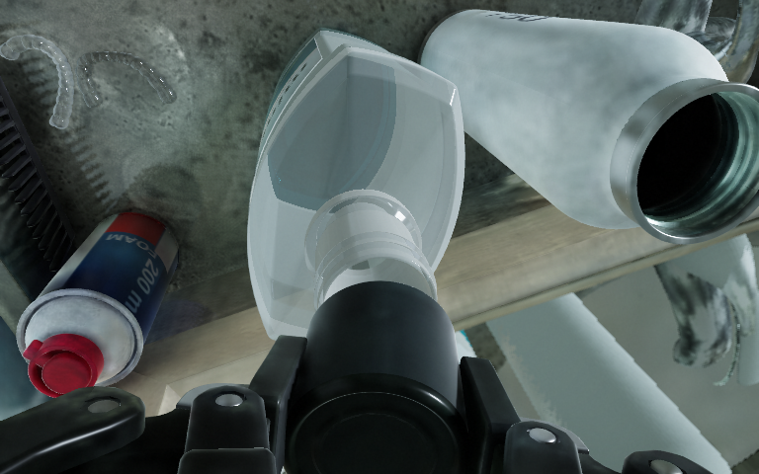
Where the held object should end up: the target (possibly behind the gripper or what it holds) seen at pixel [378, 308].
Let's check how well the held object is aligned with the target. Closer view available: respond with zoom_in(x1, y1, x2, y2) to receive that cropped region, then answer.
zoom_in(230, 174, 530, 474)
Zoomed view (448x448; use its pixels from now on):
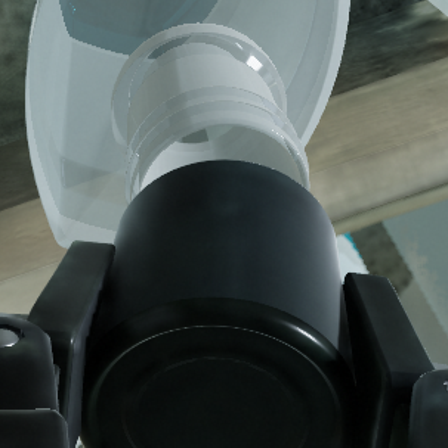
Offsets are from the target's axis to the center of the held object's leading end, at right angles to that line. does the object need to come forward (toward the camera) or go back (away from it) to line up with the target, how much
forward, 7.5 mm
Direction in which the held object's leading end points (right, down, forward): [0.04, -0.41, 0.91]
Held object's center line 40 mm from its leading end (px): (215, 419)
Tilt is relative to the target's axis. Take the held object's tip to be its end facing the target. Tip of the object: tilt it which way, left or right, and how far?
10.3° to the left
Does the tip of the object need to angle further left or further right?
Further left
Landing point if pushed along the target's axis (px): (220, 234)
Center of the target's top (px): (222, 200)
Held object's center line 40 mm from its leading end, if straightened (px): (266, 417)
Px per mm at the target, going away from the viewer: 4.4
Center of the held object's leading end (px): (225, 254)
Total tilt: 10.6°
